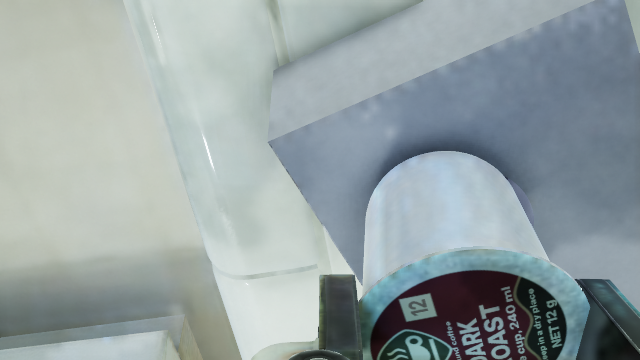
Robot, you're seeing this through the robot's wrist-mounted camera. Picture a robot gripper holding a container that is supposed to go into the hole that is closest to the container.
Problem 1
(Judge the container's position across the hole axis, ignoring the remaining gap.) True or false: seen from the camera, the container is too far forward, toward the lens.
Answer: True
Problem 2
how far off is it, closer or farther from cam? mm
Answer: closer, 11 mm
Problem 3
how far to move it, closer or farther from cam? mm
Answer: farther, 11 mm
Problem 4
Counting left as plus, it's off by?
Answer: 2 mm
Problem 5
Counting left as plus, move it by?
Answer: -2 mm
